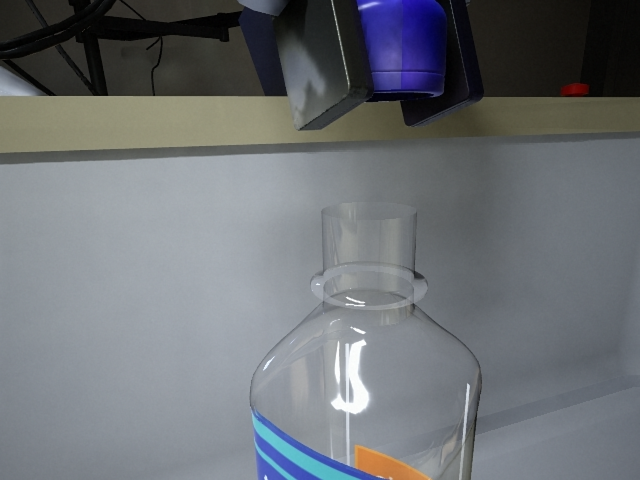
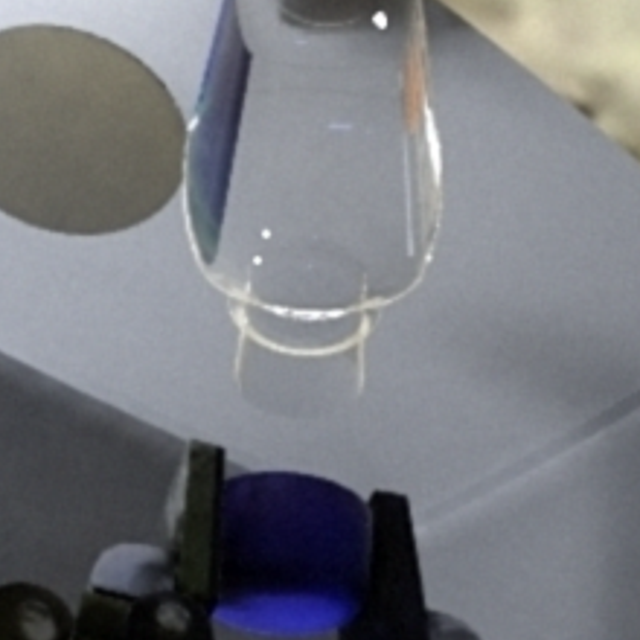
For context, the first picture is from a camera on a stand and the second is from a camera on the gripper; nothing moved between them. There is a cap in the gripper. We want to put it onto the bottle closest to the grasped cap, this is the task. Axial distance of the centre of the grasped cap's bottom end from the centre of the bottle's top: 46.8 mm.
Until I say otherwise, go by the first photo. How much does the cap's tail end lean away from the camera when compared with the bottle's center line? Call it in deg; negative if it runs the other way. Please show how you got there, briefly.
Leading end at (378, 97)
10 mm back along its center line: (378, 53)
If it were straight, that would be at (378, 53)
The difference has a component of 0.1 px closer to the camera
At about 0.83 px/mm, that's 0.1 / 0.83 = 0.1 mm
Its tail end leans asin(0.1 / 10) = 1° that way, so its leading end points farther from the camera
Answer: -1

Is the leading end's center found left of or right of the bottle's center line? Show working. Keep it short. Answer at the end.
Leading end at (378, 97), bottle at (368, 274)
Gap along the axis ≈ 46.8 mm
Pushed straight on, it lands at (375, 276)
Its miss has a component of 7.8 px right
Scale that way ≈ 3.6 px/mm
Offset = 7.8 / 3.6 = 2.2 mm
Answer: right

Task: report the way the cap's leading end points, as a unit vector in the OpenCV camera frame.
[0.03, 0.96, 0.27]

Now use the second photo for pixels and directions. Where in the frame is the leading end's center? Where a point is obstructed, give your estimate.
(286, 513)

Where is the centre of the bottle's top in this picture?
(304, 312)

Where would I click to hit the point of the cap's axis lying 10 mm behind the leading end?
(281, 562)

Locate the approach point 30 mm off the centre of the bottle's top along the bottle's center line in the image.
(294, 429)

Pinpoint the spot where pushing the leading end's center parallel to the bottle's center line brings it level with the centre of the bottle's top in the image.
(303, 319)
